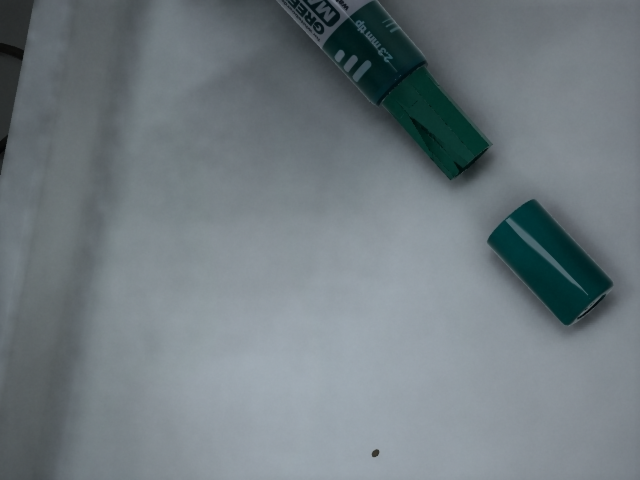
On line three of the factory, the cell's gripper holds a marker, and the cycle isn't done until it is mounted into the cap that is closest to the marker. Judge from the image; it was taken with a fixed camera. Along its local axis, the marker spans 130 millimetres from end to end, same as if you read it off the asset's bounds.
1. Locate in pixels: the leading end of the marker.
(471, 162)

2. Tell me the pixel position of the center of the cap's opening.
(511, 221)

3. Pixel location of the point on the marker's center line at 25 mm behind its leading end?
(411, 95)

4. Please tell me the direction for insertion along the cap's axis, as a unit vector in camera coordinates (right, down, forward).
[0.65, 0.72, -0.25]

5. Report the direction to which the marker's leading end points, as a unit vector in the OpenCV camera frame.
[0.65, 0.75, -0.10]

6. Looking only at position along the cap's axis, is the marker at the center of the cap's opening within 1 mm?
No

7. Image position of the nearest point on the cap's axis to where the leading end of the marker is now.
(461, 167)

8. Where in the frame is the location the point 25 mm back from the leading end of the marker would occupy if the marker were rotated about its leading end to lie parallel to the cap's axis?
(411, 98)

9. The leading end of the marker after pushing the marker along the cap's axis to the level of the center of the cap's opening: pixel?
(521, 215)

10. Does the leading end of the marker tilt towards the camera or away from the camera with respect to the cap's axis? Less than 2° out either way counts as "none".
Away

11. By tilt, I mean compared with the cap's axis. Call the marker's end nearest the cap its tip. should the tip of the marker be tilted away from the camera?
no

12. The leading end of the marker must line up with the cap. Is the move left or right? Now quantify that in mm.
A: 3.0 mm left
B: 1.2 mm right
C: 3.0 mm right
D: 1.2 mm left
A

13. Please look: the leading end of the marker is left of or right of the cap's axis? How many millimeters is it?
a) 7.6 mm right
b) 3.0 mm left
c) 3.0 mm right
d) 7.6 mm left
c

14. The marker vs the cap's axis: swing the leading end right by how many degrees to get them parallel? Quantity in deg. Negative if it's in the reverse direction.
1

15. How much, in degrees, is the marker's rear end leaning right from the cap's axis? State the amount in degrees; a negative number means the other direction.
1
